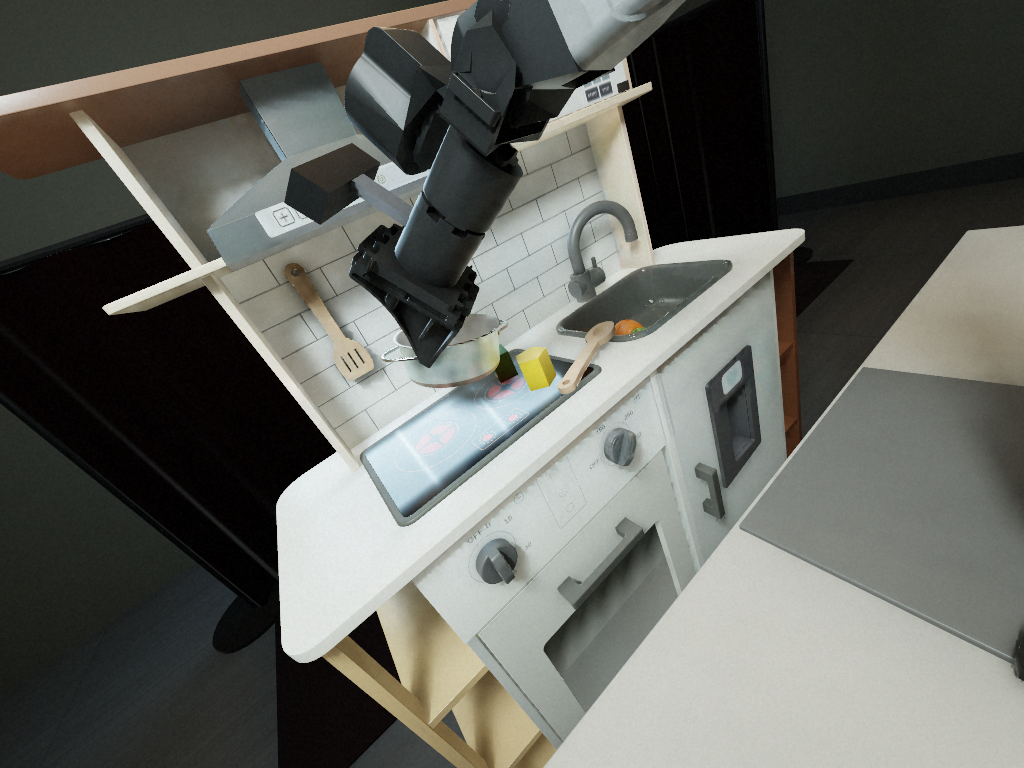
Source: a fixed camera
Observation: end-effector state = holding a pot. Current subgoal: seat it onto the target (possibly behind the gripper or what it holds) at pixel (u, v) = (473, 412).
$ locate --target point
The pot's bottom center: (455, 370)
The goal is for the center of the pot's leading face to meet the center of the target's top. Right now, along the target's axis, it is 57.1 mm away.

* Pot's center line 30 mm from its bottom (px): (450, 347)
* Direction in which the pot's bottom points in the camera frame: [0.12, 0.89, 0.43]

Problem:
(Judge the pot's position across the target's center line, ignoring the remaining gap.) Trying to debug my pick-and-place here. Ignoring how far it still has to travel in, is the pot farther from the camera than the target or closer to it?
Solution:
Farther

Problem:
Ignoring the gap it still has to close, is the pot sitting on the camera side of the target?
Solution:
No

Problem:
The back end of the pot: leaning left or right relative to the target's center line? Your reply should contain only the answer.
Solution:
Right

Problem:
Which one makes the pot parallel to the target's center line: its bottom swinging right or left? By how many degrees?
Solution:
Right, 15.5°

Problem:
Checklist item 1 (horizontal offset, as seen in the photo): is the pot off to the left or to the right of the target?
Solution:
Right

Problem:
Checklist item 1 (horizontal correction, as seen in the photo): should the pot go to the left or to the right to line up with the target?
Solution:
Left
